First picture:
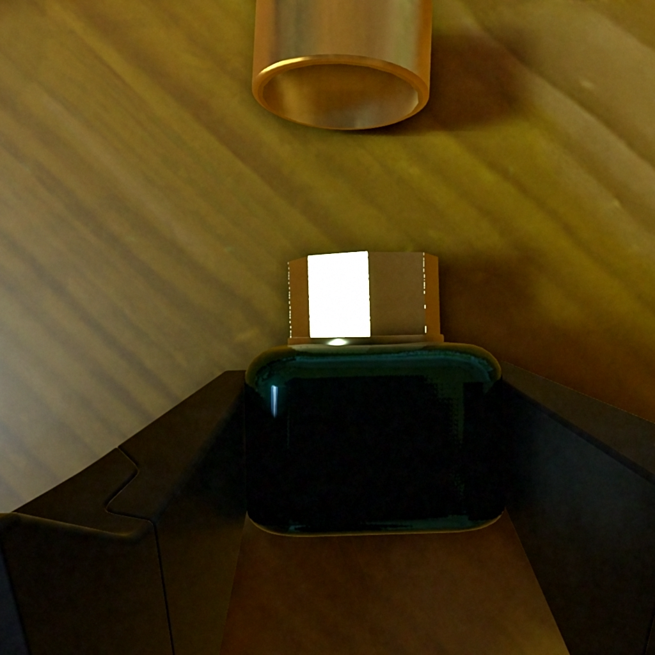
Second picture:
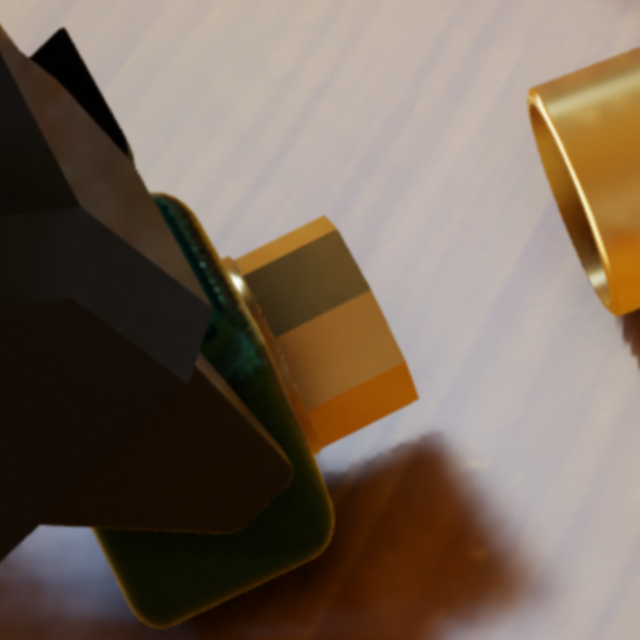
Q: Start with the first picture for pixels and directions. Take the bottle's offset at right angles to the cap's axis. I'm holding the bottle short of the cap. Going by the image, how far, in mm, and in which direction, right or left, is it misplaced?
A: 5.1 mm, right

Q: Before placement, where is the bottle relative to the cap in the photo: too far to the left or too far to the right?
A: It's too far to the right.

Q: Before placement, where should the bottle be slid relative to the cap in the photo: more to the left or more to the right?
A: It should be slid more to the left.

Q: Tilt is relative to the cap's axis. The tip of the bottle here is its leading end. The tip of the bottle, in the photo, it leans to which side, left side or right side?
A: left

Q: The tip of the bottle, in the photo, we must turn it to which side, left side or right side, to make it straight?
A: right

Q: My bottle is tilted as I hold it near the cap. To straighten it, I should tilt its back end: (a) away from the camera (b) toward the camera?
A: b
